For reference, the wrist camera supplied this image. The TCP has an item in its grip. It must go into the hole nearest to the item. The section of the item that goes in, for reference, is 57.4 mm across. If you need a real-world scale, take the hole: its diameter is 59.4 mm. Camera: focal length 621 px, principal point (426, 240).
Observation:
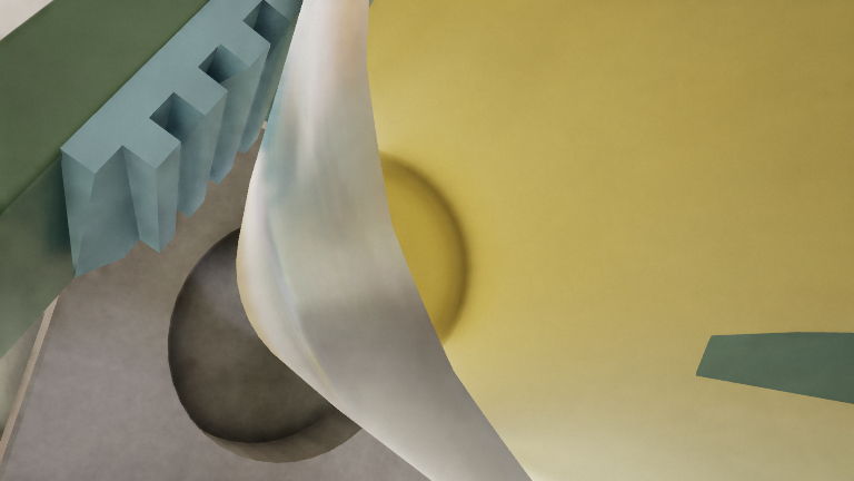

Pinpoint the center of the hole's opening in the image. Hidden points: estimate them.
(298, 336)

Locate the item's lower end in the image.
(358, 265)

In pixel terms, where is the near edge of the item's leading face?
(239, 255)

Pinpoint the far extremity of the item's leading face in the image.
(463, 275)

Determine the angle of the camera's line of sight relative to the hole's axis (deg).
22.8 degrees

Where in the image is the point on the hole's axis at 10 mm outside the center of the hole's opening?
(315, 340)

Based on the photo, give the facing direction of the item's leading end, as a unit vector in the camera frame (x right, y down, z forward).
[-0.33, 0.10, 0.94]

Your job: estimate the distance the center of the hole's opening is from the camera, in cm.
15.5 cm

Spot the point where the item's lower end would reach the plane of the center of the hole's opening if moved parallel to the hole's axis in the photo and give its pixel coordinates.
(343, 266)

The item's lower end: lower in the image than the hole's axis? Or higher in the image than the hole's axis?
higher

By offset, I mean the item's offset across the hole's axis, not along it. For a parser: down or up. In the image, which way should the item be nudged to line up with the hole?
down

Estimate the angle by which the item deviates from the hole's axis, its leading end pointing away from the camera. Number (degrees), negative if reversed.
+14.6

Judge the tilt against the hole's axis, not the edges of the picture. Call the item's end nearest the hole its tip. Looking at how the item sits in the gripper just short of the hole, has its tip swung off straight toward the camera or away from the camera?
Its tip has swung 14.6° away from the camera.

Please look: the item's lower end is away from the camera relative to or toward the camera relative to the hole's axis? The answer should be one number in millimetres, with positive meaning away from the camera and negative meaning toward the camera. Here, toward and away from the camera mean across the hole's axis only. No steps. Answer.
+10

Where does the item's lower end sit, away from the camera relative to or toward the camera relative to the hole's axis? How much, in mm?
away, 10 mm
